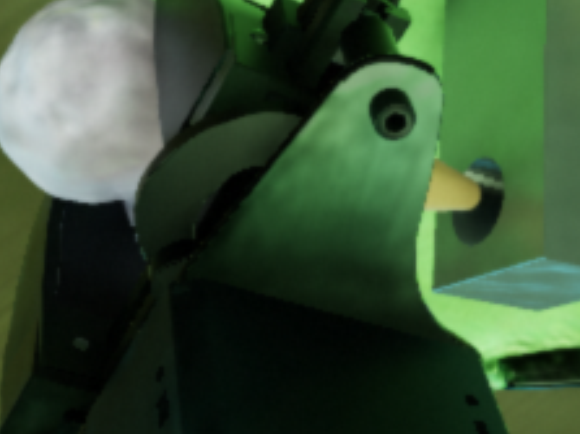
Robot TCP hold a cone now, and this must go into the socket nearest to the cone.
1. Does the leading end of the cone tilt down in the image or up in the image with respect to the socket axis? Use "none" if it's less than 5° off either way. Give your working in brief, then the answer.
Leading end at x=477, y=197
50 mm back along its center line: x=250, y=136
If it were straight, that would be at x=244, y=141
The difference has a component of 6.3 px up in the image
At about 5.75 px/mm, that's 6.3 / 5.75 = 1.1 mm
Its rear end leans asin(1.1 / 50) = 1° that way, so its leading end points down in the image
Final answer: none
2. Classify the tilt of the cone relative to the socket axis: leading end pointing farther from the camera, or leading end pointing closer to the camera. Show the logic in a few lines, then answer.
If it were straight, the cone would be seen about 57° from end-on
It's seen about 54° from end-on
Its rear end leans 57 - 54 = 3° closer to the camera, so its leading end points farther from the camera
Final answer: farther
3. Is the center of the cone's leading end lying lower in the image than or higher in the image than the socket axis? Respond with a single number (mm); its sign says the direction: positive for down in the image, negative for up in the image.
-0.7
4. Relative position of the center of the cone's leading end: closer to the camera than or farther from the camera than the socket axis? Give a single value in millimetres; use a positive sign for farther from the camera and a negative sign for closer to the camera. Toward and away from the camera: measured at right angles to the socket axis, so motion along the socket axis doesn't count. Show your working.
Leading end at x=477, y=197, socket at x=477, y=200
Gap along the axis ≈ 2.5 mm
Pushed straight in, it lands at x=487, y=199
Its miss has a component of 9.8 px closer to the camera
Scale that way ≈ 2.73 px/mm
Offset = 9.8 / 2.73 = 3.6 mm
Final answer: -3.6
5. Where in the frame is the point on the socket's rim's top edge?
x=487, y=156
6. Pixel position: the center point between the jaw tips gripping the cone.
x=180, y=103
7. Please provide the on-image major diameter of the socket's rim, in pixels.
90 px
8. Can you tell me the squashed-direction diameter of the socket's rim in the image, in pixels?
49 px
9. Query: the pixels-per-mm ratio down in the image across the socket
5.0
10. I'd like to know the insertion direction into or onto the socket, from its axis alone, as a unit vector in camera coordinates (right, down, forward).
[0.81, 0.23, 0.54]
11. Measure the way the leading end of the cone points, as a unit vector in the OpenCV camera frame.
[0.78, 0.25, 0.58]
